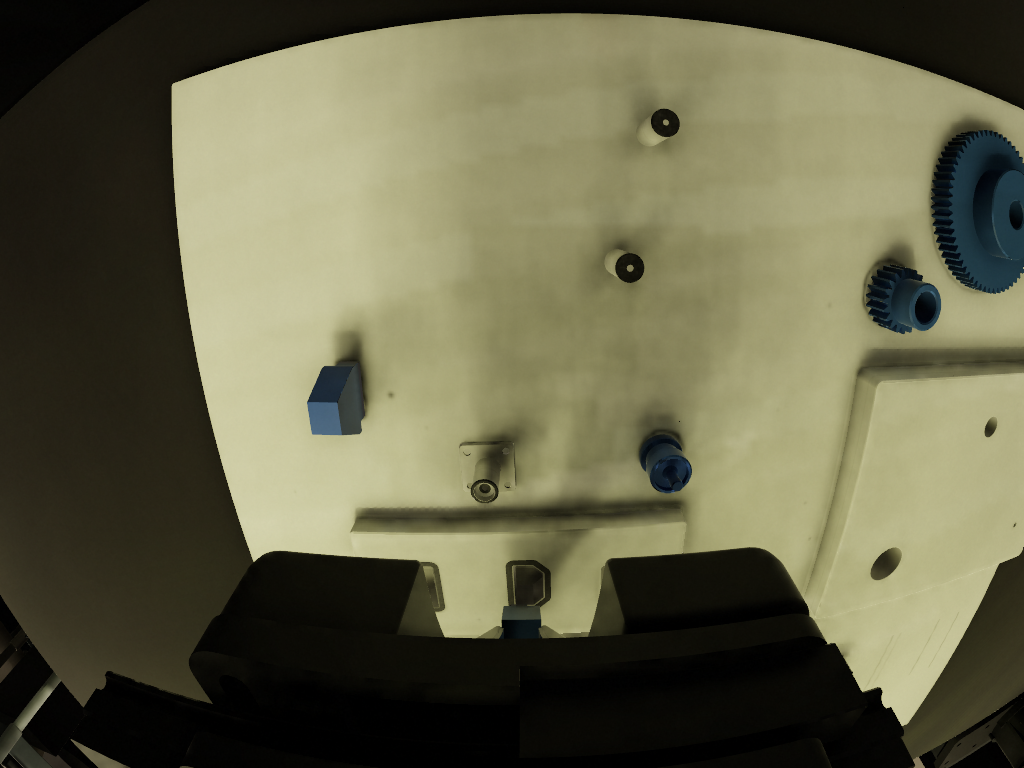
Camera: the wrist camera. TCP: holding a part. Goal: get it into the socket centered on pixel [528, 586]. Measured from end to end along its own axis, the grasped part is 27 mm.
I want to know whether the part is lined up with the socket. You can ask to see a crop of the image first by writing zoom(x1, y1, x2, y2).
zoom(440, 530, 610, 700)
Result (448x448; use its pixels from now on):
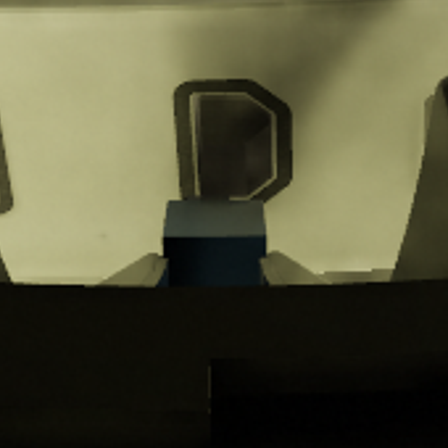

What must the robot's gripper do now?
Swing the part's tail end 28° further from the camera, pivoting on its leading end. Move the part 2.4 mm to the right and 12.9 mm nearer to the camera. Then push it straight in.

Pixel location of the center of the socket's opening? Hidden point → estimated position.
[234, 148]

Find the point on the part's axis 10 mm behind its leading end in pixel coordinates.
[216, 275]

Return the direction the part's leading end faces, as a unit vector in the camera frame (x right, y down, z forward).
[0.02, 0.17, 0.99]

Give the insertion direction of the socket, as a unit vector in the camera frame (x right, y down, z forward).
[0.02, -0.31, 0.95]

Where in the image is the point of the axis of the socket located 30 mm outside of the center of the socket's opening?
[235, 311]

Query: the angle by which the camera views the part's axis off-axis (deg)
17

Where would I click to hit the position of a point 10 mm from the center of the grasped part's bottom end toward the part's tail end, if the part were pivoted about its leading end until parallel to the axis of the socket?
[215, 305]

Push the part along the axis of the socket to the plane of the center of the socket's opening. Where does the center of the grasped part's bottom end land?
[216, 216]
